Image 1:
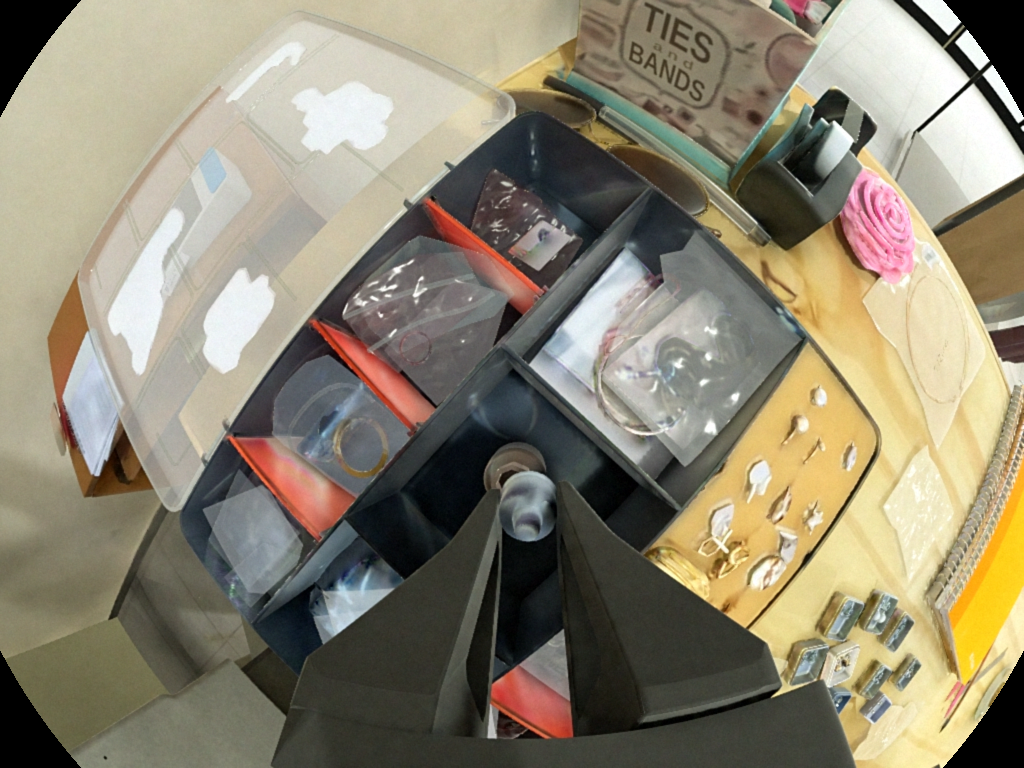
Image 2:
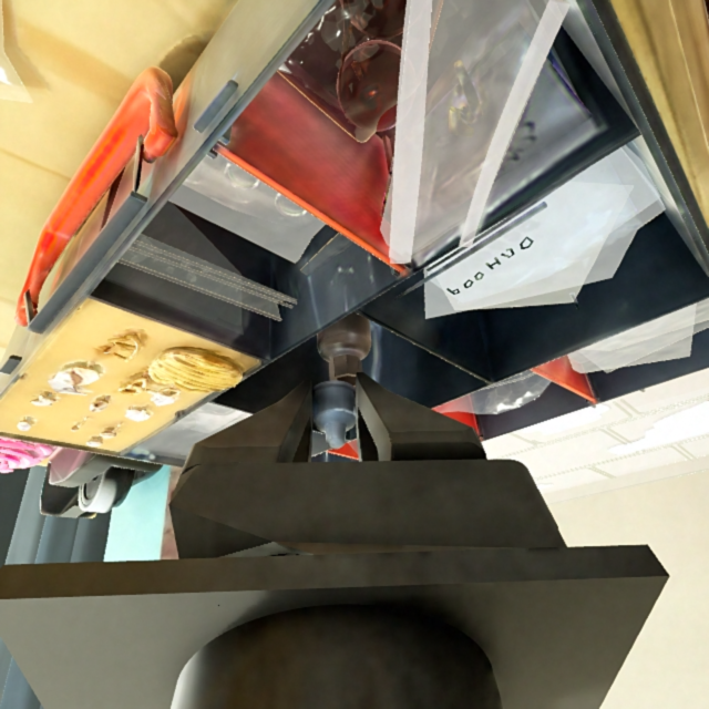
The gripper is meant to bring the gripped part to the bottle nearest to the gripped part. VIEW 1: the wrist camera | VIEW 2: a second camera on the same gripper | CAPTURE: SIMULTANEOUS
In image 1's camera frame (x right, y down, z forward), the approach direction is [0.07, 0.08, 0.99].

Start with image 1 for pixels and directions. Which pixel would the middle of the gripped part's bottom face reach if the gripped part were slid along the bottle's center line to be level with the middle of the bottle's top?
(530, 494)
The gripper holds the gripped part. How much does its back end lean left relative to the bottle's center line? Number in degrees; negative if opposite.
0
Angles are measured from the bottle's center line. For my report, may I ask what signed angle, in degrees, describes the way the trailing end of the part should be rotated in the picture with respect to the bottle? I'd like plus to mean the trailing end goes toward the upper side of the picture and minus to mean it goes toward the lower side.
+10°
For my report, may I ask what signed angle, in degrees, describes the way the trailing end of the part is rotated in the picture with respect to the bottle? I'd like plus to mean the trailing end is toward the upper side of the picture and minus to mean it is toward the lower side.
-10°
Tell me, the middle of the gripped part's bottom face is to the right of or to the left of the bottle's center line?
Right
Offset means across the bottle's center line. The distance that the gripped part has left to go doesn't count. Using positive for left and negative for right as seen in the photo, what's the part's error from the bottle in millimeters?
-5.6 mm
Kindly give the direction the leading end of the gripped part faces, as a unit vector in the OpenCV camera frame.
[0.06, -0.09, 0.99]
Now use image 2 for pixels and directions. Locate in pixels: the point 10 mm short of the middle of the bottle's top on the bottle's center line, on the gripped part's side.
(348, 405)
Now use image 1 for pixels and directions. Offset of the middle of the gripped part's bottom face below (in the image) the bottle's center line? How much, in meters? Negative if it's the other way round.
0.0026
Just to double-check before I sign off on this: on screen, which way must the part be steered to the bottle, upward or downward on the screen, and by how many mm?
Upward, 2.6 mm
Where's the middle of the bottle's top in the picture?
(511, 485)
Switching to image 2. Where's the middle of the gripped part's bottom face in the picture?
(333, 393)
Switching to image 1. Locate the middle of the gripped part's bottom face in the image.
(529, 498)
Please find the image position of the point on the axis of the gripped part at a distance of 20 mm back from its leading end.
(527, 528)
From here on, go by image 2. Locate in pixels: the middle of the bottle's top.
(346, 381)
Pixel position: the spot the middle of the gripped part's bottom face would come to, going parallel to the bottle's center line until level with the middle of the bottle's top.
(332, 379)
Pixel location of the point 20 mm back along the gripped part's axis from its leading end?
(335, 440)
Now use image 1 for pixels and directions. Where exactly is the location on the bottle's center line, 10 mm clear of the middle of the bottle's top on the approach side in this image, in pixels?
(509, 491)
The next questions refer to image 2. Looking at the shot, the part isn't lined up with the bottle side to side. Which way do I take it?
Right
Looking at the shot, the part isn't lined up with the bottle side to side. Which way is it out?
Left
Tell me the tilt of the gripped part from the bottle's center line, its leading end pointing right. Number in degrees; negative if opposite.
0
